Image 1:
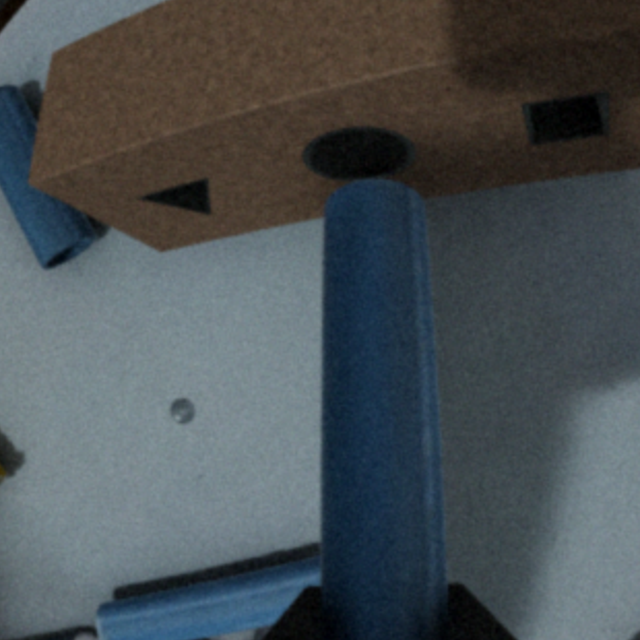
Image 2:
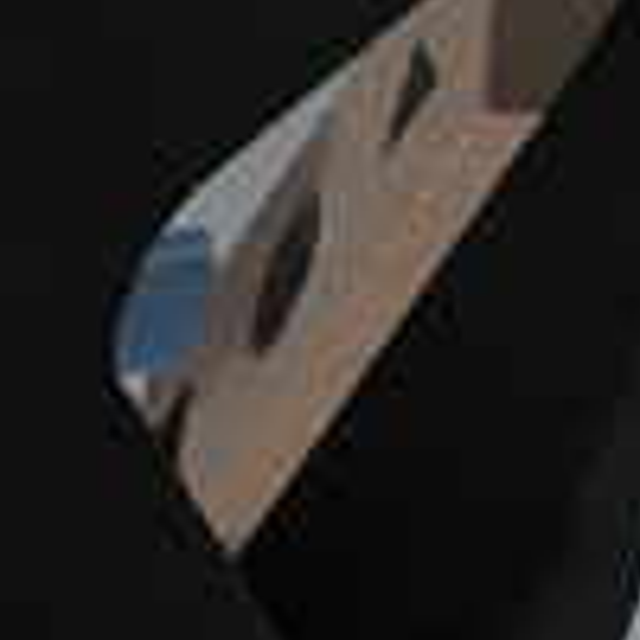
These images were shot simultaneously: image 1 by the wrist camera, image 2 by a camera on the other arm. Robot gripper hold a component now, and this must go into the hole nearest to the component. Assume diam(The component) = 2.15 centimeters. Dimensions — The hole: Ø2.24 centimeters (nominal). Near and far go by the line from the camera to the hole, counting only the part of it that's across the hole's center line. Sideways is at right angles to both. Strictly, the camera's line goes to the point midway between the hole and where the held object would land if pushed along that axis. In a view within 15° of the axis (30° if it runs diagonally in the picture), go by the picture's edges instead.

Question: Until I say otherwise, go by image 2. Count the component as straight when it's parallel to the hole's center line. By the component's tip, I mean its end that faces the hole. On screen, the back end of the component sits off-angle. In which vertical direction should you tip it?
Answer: Up

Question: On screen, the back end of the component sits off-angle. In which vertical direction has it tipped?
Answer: Down

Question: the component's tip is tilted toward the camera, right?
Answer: no

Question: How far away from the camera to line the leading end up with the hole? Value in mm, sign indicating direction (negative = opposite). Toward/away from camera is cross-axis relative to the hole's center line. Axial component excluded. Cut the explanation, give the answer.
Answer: -2

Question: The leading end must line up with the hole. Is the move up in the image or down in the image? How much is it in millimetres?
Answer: 3 mm up

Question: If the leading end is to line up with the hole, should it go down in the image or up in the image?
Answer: Up
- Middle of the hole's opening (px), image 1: [359, 156]
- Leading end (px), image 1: [374, 209]
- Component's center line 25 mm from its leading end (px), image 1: [377, 313]
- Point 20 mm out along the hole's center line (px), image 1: [363, 237]
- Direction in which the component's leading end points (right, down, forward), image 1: [-0.01, -0.92, 0.38]
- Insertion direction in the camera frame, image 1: [-0.04, -0.98, 0.18]
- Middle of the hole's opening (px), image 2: [286, 275]
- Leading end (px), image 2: [189, 293]
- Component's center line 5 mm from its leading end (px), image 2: [156, 301]
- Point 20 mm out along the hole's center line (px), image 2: [162, 277]
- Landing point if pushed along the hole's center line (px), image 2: [277, 291]
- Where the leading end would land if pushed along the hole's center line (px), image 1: [371, 151]
